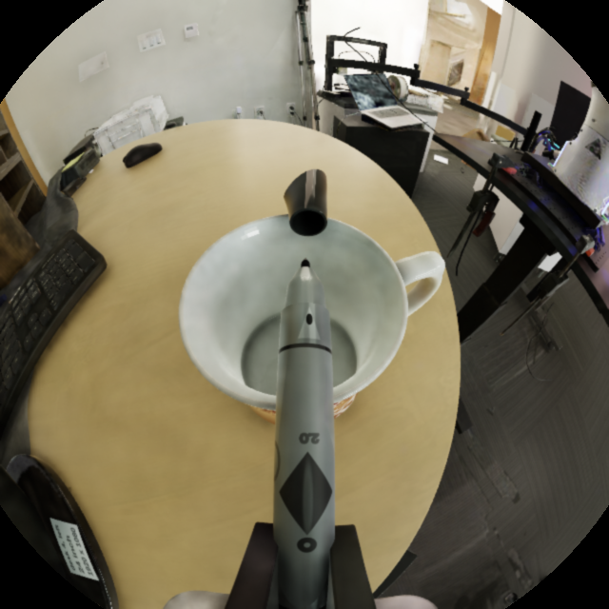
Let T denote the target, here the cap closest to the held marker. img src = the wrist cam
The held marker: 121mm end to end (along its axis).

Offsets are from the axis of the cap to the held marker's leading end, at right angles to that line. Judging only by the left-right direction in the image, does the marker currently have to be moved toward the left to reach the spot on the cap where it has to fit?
No
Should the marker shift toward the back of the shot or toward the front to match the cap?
Toward the back
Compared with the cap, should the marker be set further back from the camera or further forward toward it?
Further back
